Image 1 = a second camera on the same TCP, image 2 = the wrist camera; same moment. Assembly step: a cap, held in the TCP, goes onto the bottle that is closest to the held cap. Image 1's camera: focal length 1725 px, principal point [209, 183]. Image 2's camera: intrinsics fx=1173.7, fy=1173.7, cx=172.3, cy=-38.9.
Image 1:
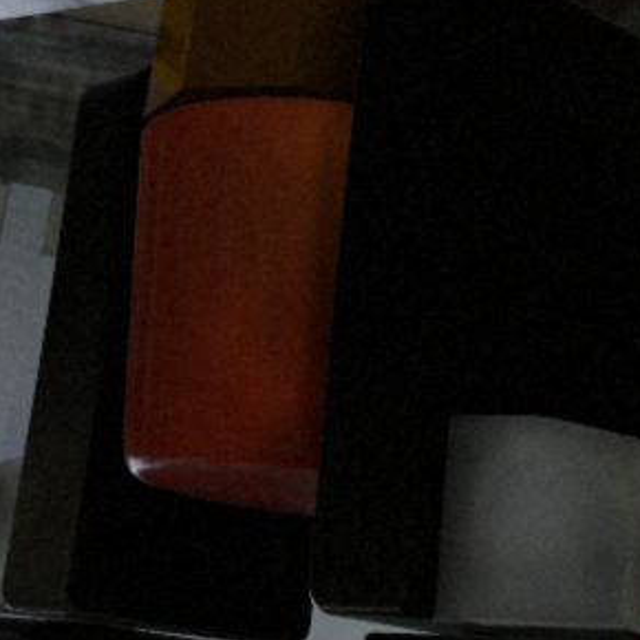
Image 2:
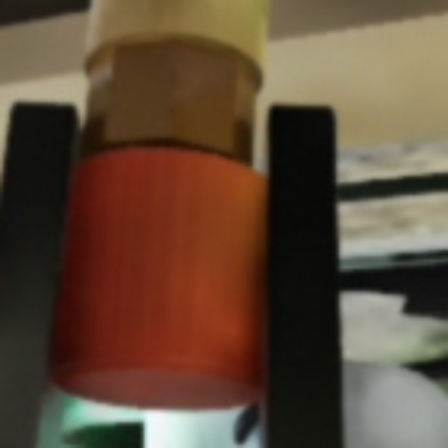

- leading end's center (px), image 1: [323, 158]
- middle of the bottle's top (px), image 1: [292, 139]
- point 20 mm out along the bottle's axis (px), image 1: [247, 449]
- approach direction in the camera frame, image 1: [0.15, -0.94, 0.30]
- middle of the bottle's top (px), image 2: [166, 173]
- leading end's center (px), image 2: [172, 187]
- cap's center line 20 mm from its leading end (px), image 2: [159, 375]
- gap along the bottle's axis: 0.1 cm
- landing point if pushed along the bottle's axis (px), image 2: [173, 182]
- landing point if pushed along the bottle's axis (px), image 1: [324, 148]

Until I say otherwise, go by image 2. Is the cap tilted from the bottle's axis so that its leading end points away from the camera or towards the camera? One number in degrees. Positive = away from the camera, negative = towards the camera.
-1

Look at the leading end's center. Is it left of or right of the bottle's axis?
right

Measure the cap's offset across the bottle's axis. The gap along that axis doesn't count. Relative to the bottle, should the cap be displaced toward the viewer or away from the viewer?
Toward the viewer

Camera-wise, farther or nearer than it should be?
Farther

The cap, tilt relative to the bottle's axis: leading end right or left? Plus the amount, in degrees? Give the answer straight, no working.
0 degrees

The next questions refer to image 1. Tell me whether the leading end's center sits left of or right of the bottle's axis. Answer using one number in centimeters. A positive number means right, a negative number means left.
0.2

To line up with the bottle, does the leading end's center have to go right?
no
